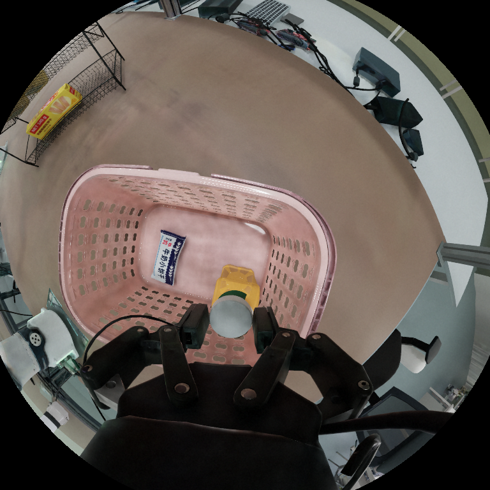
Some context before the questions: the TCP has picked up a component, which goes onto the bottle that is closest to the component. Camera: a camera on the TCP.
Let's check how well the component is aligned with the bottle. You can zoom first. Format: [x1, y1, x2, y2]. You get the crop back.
[180, 260, 280, 360]
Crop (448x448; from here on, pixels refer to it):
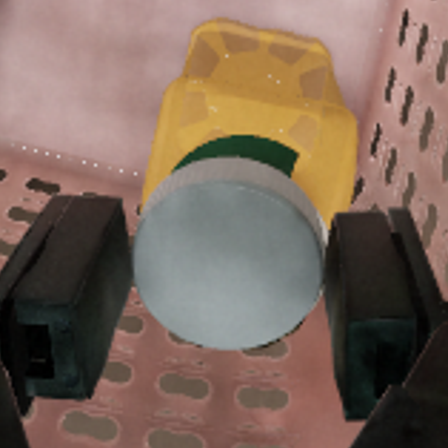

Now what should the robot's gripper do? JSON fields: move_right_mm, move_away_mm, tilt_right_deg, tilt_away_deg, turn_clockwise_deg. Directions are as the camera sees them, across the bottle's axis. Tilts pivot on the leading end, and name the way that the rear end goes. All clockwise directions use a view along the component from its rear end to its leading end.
{"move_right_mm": 3.0, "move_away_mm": 12.2, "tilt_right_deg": 1, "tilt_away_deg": 2, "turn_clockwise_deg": 0}
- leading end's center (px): (229, 244)
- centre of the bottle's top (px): (240, 288)
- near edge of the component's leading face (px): (236, 156)
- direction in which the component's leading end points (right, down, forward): [-0.02, -0.05, 1.00]
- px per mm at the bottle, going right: 4.6
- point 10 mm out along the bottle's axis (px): (238, 311)
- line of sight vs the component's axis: 24.4°
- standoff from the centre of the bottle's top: 3.2 mm
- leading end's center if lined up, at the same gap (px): (239, 295)
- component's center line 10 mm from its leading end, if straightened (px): (227, 266)
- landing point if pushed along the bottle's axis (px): (230, 237)
